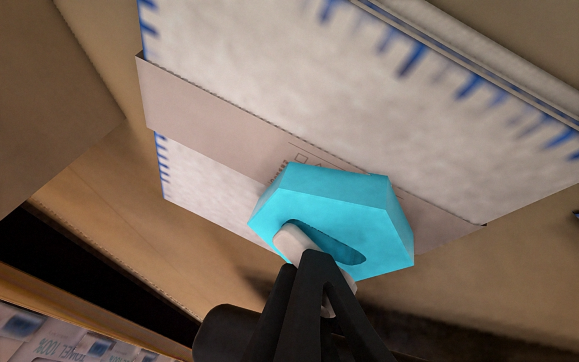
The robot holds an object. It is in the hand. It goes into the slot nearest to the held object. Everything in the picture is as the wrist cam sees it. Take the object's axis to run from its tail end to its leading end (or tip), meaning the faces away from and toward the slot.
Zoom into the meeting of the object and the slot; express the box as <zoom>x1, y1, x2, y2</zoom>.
<zoom>250, 170, 400, 320</zoom>
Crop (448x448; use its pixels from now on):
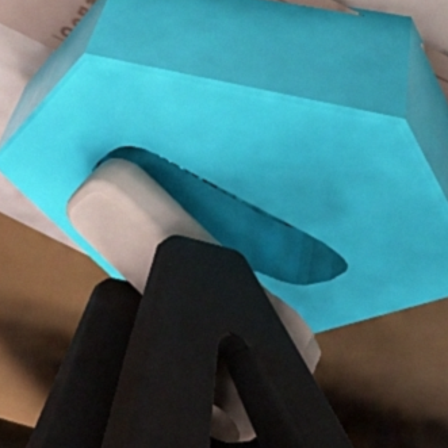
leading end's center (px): (202, 262)
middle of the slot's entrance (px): (220, 221)
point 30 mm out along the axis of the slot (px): (178, 400)
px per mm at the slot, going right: 5.9
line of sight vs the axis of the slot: 62°
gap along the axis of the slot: 8.6 mm
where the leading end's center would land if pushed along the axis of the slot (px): (213, 216)
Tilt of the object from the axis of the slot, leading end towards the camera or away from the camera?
away
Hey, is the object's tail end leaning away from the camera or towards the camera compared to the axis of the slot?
towards
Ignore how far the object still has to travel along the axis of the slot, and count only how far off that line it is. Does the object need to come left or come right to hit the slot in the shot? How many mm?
Right, 1.4 mm
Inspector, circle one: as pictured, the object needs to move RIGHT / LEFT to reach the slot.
Right
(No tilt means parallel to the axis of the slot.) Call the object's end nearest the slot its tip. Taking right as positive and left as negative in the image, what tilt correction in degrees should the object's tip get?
-16°
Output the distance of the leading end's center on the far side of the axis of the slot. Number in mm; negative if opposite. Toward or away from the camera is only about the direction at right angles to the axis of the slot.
-0.9
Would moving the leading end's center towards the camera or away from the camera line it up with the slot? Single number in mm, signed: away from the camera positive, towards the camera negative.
0.9
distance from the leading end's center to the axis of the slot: 1.7 mm
